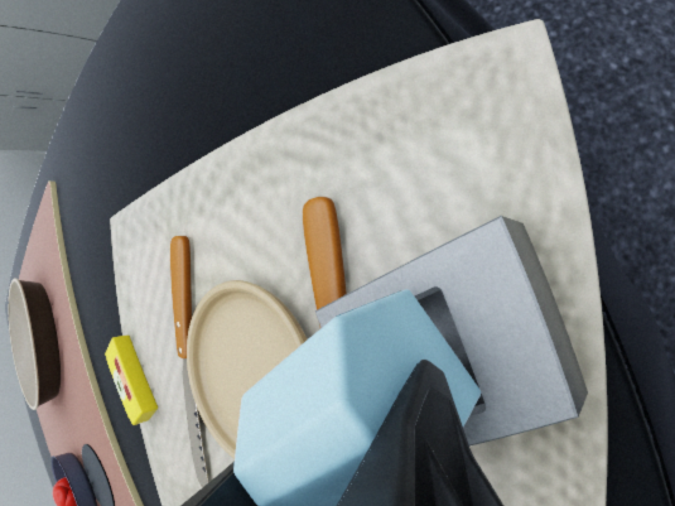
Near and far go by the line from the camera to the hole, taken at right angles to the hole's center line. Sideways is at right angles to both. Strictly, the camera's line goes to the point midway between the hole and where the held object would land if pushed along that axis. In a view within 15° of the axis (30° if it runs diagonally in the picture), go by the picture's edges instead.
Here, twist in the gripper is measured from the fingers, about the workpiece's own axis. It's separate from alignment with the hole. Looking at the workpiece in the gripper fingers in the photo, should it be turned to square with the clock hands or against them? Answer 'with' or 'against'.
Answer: with
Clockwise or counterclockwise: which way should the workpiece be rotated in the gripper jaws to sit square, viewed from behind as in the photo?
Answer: Clockwise
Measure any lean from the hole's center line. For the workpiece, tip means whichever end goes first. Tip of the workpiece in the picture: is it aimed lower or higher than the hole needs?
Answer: higher
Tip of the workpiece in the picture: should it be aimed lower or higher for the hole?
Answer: lower
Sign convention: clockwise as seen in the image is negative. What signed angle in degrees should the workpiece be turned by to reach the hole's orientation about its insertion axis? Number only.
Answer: -12.0
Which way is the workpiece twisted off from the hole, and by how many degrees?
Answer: Counterclockwise, 12.0°
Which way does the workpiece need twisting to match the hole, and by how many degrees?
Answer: Clockwise, 12.0°
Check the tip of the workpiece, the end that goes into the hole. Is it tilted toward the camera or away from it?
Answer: Away from it
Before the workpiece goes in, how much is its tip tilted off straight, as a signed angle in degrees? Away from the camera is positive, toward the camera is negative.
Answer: +6.4°
